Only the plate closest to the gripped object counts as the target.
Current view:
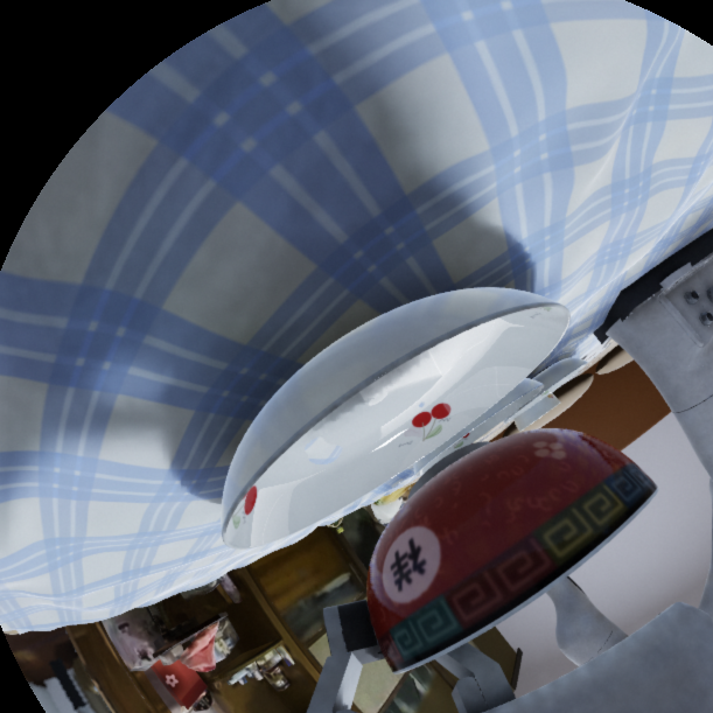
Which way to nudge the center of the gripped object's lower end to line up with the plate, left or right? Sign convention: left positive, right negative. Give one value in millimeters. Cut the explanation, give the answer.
8.3
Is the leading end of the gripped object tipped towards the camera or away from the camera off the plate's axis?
away
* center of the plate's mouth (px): (408, 443)
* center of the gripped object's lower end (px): (454, 477)
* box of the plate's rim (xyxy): [227, 307, 566, 547]
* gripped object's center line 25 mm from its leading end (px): (488, 526)
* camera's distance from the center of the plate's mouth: 16.1 cm
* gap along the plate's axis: 26.0 mm
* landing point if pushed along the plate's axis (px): (418, 426)
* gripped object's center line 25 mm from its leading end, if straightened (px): (488, 526)
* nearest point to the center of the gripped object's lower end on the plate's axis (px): (438, 488)
